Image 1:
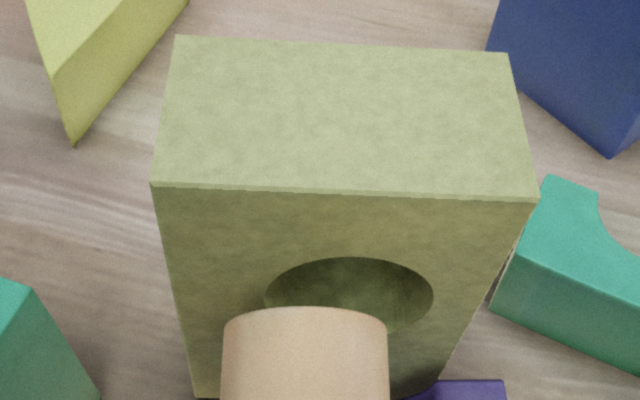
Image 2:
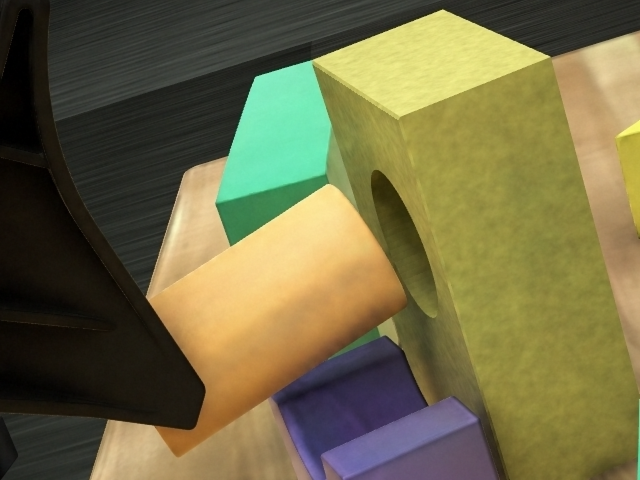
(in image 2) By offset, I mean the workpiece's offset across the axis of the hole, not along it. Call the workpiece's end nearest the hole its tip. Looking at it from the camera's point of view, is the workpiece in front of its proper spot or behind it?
behind

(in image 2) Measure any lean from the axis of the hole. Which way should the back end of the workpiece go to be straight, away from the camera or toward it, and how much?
Toward the camera, 3.7 degrees.

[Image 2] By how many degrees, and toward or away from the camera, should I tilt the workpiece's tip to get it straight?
3.7 degrees, away from the camera.

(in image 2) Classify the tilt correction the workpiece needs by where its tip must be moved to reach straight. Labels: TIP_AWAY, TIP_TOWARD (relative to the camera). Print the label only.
TIP_AWAY

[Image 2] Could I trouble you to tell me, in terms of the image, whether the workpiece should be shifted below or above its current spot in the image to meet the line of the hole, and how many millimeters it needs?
Below, 3.5 mm

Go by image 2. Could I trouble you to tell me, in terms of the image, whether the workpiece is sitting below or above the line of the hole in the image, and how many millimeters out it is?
Above, 3.5 mm

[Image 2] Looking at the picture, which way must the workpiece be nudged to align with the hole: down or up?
Down

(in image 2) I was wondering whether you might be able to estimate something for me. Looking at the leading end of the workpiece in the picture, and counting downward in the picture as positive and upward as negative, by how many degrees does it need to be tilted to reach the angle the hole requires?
+10.0°

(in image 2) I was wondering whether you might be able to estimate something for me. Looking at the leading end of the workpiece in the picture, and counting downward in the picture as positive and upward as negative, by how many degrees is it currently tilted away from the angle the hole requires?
-10.0°
